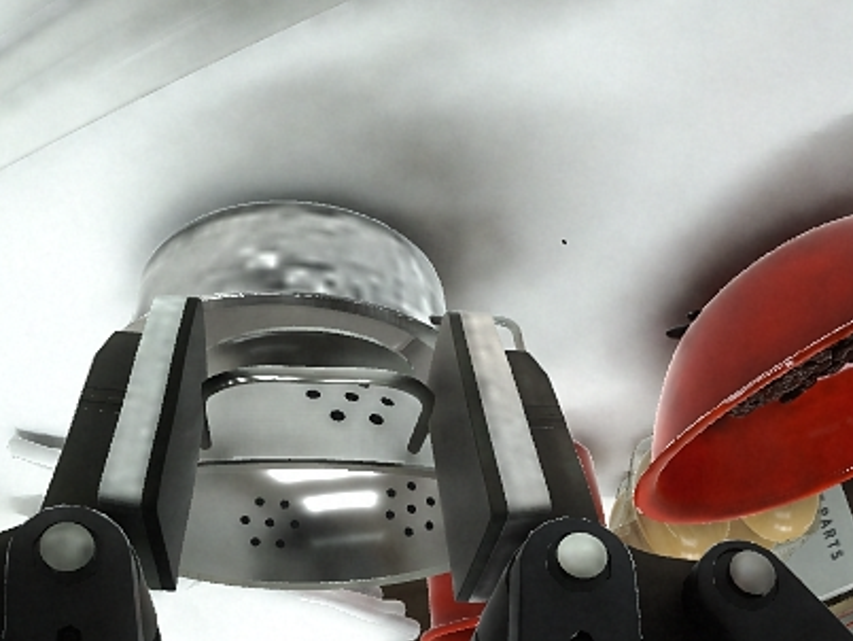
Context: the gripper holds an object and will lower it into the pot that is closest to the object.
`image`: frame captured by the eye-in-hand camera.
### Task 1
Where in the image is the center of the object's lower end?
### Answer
(301, 388)

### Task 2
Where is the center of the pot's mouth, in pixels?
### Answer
(287, 406)

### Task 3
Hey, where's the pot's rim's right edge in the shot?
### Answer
(454, 407)

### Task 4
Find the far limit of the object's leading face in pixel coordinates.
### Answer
(299, 434)

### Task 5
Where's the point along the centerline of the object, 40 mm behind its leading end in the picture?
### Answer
(302, 544)

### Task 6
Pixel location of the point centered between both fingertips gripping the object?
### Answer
(316, 350)

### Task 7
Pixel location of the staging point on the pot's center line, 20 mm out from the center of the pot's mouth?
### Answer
(285, 473)

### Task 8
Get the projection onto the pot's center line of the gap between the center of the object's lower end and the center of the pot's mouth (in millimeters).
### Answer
3.7 mm

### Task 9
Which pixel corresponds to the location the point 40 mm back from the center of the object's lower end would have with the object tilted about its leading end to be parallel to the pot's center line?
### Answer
(299, 542)

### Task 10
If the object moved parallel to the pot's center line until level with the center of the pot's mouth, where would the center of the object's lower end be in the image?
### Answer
(301, 375)

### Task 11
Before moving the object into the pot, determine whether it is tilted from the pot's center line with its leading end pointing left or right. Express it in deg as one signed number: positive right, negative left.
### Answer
-1

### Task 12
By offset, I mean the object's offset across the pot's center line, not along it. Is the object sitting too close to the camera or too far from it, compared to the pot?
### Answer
Too close

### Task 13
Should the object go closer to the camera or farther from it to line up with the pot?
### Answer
Farther
